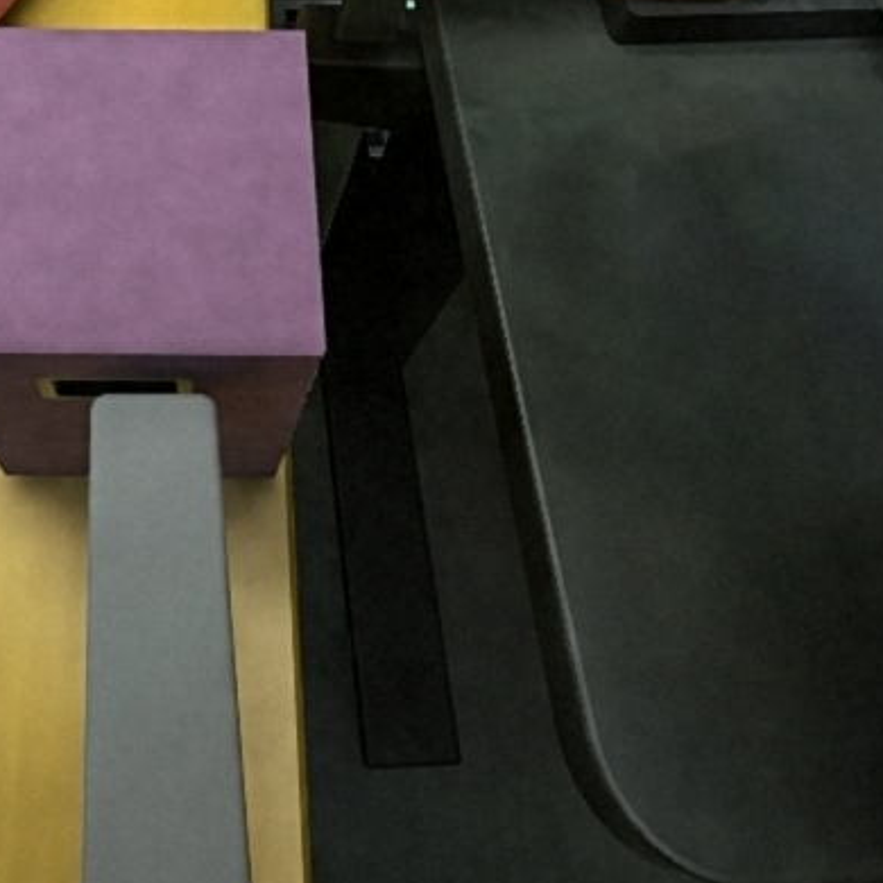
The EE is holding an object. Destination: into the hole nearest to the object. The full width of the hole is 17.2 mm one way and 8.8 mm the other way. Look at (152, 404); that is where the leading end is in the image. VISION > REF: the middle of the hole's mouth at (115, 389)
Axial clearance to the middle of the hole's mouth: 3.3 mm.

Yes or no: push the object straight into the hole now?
No. Swing the object's rear end 2° to the left and 16° further from the camera, pivoting on its leading end. Twist it 3° clockwise, as seen from its rear end. Shift the object 5.1 mm to the left and 5.4 mm further from the camera. Then slide it straight in.
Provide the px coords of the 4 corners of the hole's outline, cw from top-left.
(50, 379), (177, 381), (177, 398), (56, 396)
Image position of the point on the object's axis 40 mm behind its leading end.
(160, 759)
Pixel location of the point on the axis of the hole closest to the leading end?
(114, 413)
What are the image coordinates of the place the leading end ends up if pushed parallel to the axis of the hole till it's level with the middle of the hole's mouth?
(153, 379)
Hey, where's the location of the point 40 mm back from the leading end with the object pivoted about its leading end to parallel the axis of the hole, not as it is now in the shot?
(143, 774)
